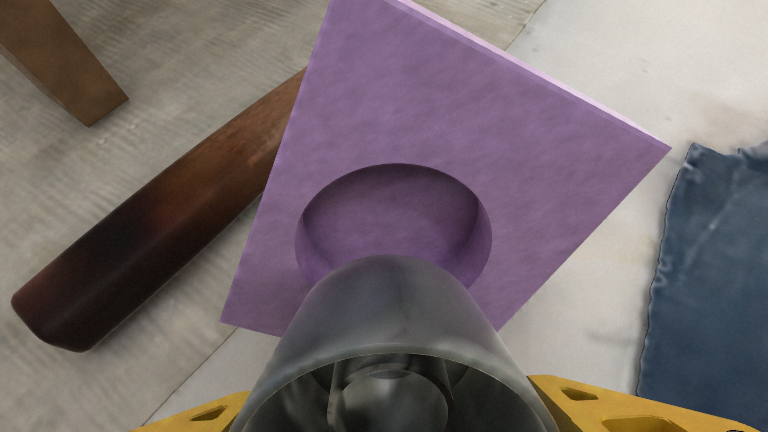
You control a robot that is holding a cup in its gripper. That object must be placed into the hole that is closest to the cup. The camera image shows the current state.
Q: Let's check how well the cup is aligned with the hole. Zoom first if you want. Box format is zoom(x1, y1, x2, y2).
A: zoom(170, 12, 590, 432)
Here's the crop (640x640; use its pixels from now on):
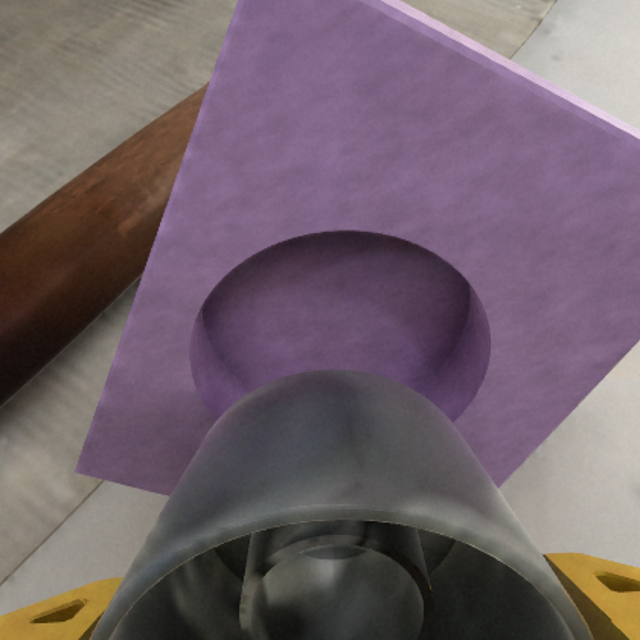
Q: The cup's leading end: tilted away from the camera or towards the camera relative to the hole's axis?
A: Away
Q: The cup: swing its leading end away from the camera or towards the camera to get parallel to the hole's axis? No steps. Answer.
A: Towards
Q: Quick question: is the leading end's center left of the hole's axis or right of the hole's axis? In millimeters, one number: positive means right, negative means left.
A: -3
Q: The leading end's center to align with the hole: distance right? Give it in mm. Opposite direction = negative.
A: 3
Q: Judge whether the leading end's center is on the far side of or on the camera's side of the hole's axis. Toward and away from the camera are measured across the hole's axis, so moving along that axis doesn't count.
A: Far side
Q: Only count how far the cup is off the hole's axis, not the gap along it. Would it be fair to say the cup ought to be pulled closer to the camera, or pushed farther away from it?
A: pulled
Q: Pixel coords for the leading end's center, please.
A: (332, 495)
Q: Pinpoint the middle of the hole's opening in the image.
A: (340, 364)
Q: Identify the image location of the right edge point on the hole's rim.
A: (490, 354)
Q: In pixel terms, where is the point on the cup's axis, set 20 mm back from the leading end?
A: (335, 576)
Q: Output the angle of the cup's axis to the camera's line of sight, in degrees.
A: 35
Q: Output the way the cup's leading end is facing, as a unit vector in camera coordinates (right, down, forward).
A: [-0.01, -0.31, 0.95]
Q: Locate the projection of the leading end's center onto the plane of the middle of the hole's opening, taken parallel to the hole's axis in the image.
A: (328, 420)
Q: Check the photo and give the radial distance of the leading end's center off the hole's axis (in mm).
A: 15
